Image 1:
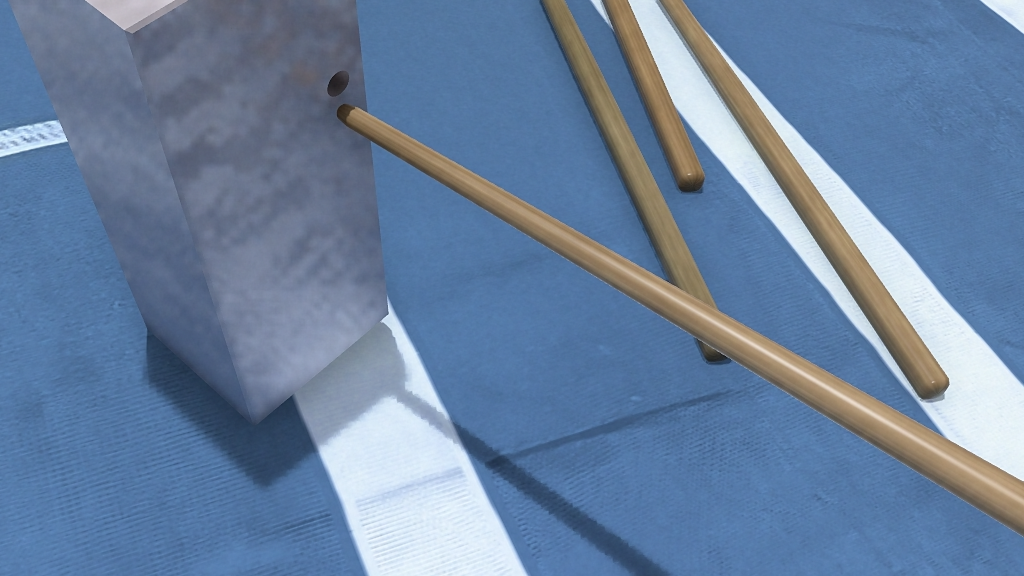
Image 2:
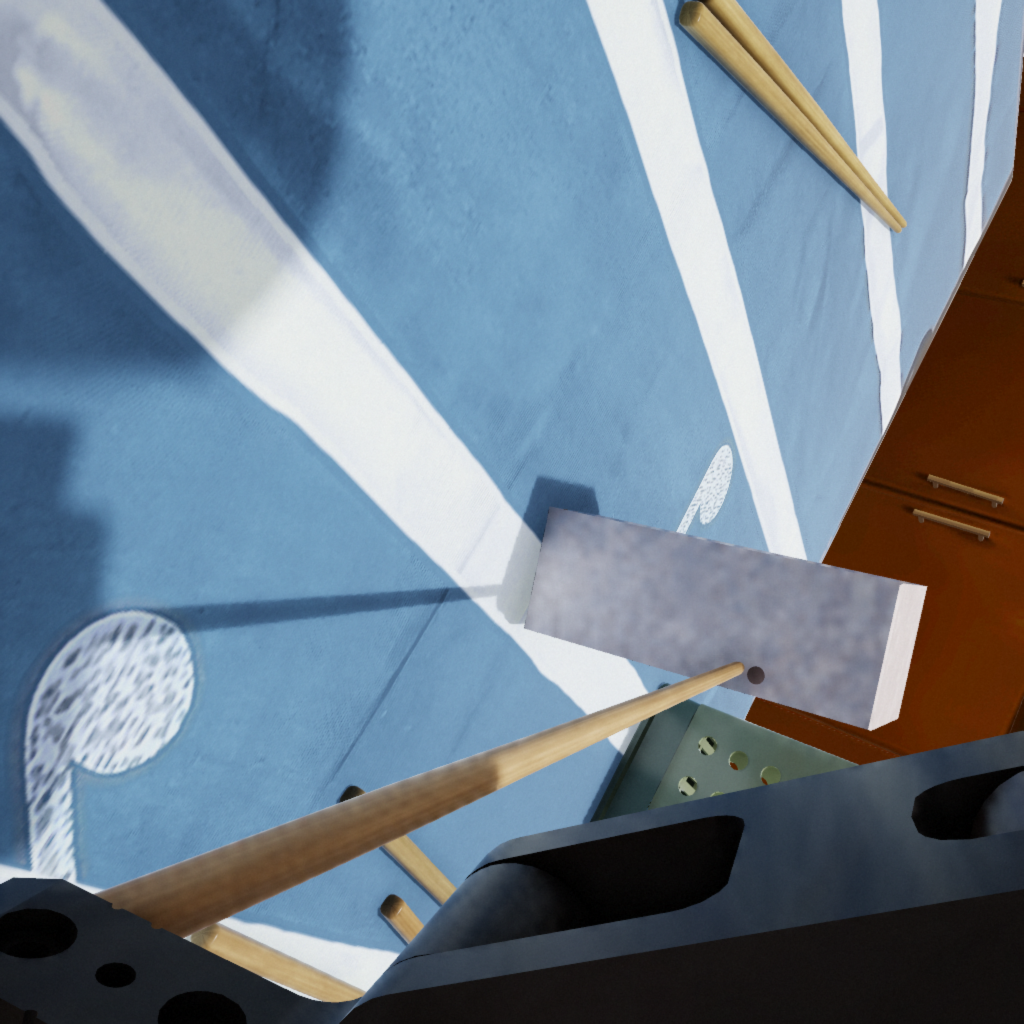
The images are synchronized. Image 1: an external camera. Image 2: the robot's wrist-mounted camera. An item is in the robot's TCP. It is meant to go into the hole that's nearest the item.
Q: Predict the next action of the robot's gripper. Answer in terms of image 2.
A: Swing the item's tail end 5° up in the image, pivoting on its leading end. Move the item 0.0030 m down in the image and 0.0037 m closer to the camera. Then slide it straight in.
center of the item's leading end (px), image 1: [340, 109]
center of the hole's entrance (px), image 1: [338, 83]
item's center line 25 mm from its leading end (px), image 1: [450, 174]
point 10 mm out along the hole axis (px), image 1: [378, 112]
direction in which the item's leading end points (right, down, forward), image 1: [-0.79, -0.49, 0.36]
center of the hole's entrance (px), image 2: [755, 675]
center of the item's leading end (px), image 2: [740, 666]
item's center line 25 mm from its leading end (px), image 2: [710, 679]
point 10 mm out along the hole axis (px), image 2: [744, 677]
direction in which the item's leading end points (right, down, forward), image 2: [0.50, 0.00, 0.86]
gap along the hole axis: 0.0012 m
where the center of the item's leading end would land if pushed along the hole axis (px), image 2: [741, 666]
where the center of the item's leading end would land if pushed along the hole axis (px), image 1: [335, 106]
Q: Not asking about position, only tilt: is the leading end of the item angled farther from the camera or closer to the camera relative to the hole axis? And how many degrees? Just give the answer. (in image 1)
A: 1° closer
